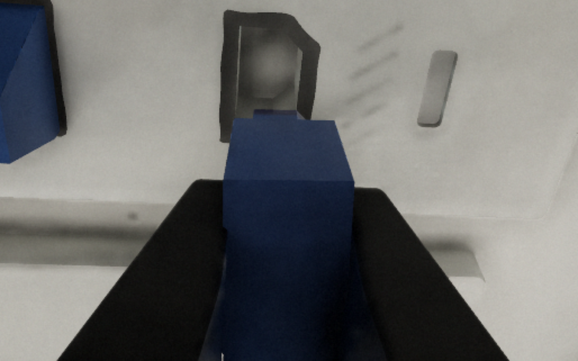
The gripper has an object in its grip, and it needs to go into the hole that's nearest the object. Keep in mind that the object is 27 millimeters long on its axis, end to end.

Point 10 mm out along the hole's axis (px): [267, 115]
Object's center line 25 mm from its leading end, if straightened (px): [283, 313]
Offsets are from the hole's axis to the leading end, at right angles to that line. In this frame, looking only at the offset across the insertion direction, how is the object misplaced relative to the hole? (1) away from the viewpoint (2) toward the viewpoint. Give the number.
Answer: 1
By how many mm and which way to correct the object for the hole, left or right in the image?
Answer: 2 mm left
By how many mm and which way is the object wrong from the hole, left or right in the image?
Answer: 2 mm right
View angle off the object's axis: 24°
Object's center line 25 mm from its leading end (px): [285, 270]
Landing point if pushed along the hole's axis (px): [279, 113]
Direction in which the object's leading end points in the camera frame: [-0.08, -0.28, 0.96]
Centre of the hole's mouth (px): [268, 83]
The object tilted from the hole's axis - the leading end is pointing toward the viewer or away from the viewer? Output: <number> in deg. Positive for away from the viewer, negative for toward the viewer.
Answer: 12
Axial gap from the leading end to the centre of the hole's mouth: 14 mm
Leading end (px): [280, 166]
